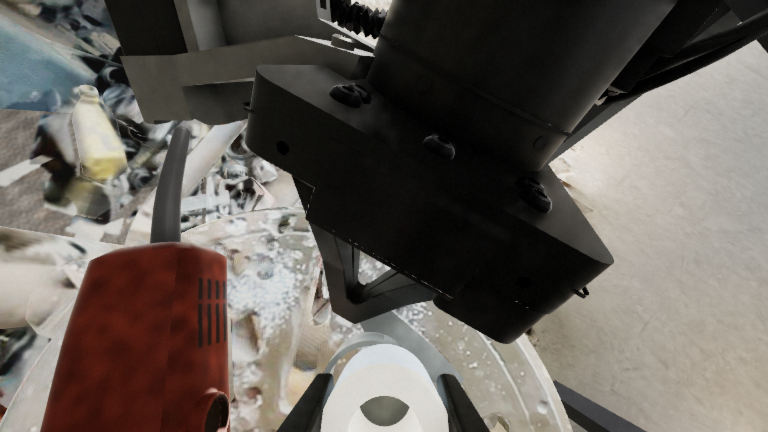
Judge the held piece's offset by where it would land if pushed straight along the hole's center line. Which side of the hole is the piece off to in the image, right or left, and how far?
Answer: Right, 5.9 mm
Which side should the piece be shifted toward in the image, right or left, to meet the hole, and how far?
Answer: Left, 5.9 mm
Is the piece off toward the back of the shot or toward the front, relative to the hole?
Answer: Toward the front
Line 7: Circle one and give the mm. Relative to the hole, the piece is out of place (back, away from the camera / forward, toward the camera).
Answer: Forward, toward the camera, 3.4 mm
